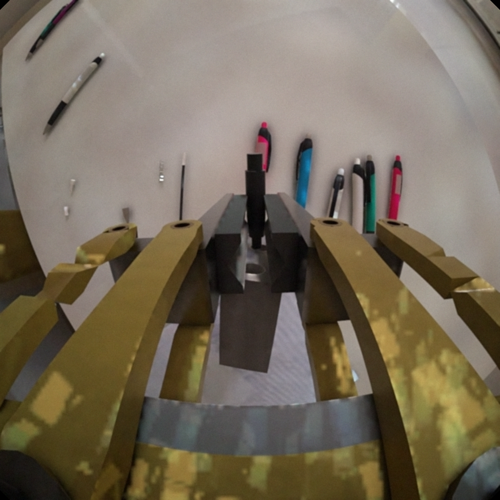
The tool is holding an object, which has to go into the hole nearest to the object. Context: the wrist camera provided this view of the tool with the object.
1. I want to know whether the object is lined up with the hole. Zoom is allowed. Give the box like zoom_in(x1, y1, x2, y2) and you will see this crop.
zoom_in(210, 160, 310, 260)
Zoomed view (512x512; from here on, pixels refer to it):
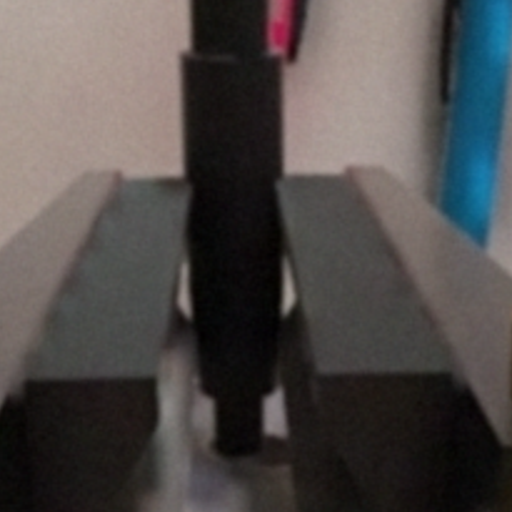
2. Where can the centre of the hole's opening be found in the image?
(258, 449)
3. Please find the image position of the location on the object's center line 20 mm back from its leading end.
(236, 280)
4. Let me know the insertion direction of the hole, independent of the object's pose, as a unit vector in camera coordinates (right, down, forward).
[-0.08, 0.93, 0.35]
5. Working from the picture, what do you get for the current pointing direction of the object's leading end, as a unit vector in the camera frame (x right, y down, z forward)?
[0.03, 0.89, 0.45]
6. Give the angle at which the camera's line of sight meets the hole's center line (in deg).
70
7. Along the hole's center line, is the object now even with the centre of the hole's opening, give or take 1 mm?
yes
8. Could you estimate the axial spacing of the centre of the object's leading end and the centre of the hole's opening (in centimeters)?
0.1
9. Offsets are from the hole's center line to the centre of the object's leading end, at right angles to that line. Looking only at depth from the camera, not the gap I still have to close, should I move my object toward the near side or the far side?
Toward the far side.
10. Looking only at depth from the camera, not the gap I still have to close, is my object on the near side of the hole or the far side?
It's on the near side.
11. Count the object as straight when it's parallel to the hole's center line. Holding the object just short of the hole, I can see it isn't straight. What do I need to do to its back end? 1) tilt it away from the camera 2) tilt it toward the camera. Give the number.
1
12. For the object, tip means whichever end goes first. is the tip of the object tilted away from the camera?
yes
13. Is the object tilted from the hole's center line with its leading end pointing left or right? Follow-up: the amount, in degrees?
6 degrees right
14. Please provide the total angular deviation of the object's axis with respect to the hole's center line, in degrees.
9
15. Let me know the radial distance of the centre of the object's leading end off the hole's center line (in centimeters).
0.3
